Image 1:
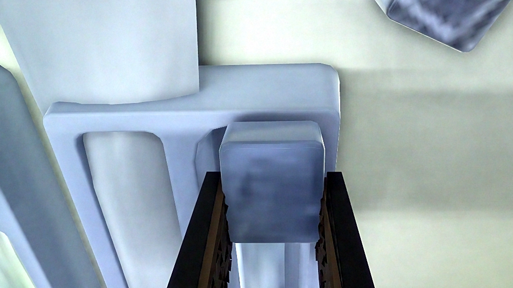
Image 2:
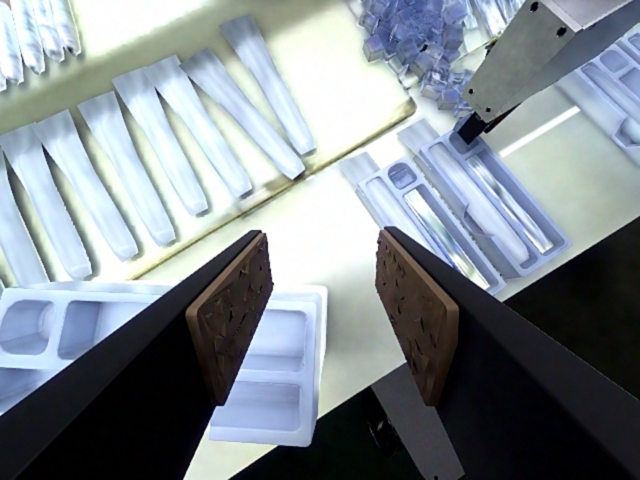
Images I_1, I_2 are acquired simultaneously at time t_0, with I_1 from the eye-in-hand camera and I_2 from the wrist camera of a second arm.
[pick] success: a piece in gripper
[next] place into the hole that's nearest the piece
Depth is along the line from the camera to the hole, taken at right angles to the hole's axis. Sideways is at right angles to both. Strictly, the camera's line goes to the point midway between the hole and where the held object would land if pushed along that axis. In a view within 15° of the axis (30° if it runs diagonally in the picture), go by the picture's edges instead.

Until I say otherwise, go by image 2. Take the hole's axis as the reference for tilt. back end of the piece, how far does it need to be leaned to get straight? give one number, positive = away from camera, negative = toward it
-2°
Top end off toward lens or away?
away
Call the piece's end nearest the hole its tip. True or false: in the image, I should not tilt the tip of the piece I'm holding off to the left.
False
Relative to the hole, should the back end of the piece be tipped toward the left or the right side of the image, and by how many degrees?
Toward the right side, 11 degrees
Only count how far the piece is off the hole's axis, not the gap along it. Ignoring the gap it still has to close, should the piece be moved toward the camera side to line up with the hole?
Yes
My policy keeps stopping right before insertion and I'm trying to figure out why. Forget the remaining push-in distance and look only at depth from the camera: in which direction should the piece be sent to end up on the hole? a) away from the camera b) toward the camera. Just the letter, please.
b
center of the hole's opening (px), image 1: (253, 180)
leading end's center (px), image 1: (273, 168)
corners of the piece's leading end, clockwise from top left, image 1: (226, 120), (319, 118), (317, 211), (232, 212)
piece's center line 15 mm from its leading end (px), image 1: (272, 192)
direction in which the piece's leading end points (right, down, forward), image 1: [0.05, -0.39, 0.92]
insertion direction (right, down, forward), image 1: [0.03, -0.57, 0.82]
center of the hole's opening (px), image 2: (464, 141)
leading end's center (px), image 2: (466, 132)
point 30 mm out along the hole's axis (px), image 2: (477, 127)
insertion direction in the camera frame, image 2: [0.04, 0.18, 0.98]
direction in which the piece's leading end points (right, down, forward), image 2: [0.16, 0.33, 0.93]
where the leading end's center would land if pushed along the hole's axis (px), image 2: (463, 134)
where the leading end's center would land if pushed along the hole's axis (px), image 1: (273, 156)
